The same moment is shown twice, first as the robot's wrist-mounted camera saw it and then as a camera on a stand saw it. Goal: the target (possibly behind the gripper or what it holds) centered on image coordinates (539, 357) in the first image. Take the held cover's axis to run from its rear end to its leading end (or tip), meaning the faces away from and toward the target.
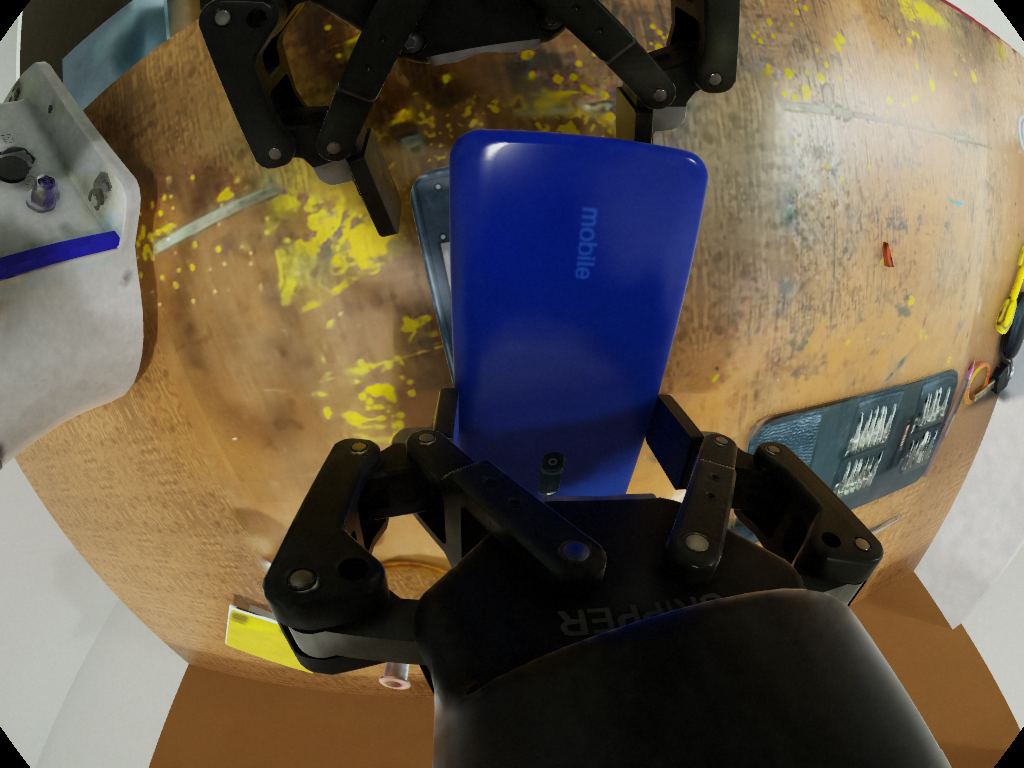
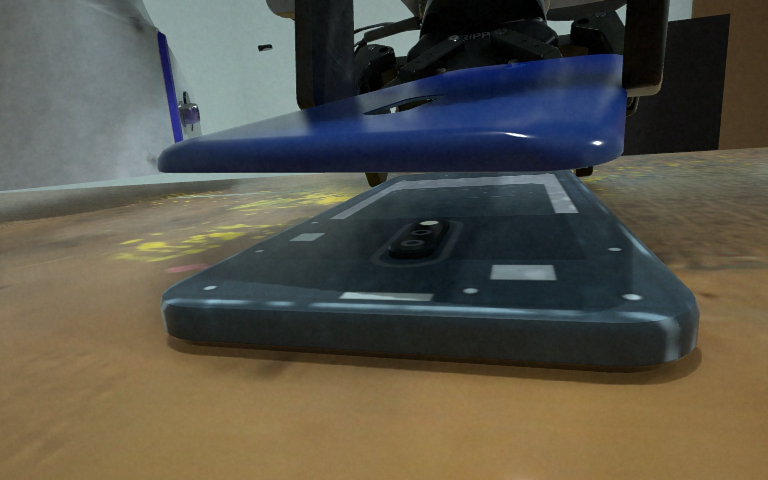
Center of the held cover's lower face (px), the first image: (562, 376)
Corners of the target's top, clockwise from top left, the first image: (403, 175), (610, 142), (632, 488), (486, 510)
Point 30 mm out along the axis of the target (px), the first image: (545, 390)
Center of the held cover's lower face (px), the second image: (475, 97)
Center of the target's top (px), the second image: (455, 200)
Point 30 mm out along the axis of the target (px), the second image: (450, 97)
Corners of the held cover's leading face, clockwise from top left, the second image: (136, 173), (444, 81), (629, 63), (621, 172)
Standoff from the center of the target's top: 29.5 mm
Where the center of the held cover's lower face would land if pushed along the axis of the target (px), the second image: (479, 197)
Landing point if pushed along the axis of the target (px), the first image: (553, 345)
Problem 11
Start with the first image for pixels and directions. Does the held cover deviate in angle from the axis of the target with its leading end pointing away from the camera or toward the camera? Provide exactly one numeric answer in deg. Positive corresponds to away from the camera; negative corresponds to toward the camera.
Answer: -8
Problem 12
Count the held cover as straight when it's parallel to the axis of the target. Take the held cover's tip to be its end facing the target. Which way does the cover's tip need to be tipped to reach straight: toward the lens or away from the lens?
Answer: Away from the lens, by 8°.
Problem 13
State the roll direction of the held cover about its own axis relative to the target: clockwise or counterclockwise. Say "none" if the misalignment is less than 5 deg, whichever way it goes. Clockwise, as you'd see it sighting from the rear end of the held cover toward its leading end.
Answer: Clockwise
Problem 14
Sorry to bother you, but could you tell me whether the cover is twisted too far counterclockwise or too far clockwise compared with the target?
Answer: Clockwise
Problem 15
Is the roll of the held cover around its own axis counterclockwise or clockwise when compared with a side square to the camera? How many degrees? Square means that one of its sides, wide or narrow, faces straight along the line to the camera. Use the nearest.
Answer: Clockwise, 18 deg
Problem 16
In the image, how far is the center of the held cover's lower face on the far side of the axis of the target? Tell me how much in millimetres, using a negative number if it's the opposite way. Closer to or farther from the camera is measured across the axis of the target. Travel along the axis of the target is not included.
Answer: -3.9
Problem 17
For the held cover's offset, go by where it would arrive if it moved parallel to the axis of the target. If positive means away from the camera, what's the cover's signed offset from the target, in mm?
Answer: -3.9 mm
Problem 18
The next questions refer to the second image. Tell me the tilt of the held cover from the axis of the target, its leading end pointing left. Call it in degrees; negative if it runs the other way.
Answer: -1
